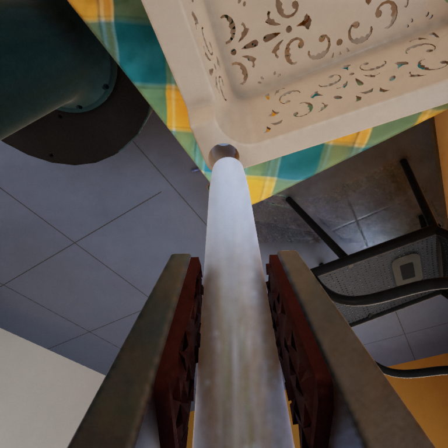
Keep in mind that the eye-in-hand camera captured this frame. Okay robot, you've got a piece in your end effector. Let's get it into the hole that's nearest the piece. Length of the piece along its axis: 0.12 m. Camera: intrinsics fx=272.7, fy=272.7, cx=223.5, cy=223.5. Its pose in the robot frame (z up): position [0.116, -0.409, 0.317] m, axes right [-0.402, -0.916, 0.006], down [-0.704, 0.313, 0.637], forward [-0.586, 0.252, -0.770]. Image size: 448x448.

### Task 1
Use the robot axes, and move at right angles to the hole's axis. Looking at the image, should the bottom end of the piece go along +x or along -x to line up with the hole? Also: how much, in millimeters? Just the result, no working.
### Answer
+x, 0.6 mm
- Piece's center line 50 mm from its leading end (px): [231, 239]
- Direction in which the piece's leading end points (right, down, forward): [-0.01, -0.61, 0.79]
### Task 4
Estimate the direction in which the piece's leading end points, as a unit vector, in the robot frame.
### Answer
[-0.03, 0.02, -1.00]
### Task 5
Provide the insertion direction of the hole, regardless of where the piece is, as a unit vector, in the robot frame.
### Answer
[0.00, 0.00, -1.00]
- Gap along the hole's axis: 14.6 mm
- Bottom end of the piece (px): [227, 171]
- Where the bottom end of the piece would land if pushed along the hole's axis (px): [227, 157]
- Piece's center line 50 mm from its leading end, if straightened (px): [230, 243]
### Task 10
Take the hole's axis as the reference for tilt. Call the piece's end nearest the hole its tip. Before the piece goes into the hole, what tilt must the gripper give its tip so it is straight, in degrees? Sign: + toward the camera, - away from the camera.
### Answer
+2°
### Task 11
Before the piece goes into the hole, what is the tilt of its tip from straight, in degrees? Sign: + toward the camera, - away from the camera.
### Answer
-2°
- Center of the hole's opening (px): [223, 158]
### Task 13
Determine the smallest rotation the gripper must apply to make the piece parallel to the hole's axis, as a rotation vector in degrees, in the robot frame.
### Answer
[-1, -2, 0]
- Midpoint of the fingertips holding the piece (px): [234, 282]
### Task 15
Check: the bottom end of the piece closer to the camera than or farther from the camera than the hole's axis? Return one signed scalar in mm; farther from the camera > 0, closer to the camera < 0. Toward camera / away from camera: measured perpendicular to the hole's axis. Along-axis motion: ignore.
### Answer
-0.2
